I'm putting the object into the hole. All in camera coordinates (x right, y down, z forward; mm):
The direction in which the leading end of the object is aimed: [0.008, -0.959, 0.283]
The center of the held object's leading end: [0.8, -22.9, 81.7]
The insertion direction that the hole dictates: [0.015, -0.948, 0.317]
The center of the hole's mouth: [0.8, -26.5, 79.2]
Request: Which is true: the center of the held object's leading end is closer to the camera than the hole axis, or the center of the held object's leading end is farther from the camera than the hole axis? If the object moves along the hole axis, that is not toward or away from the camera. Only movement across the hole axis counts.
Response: Farther

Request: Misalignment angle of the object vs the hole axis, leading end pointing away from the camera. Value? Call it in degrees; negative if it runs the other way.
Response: -2.1

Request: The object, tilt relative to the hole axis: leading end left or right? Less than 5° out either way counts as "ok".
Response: ok
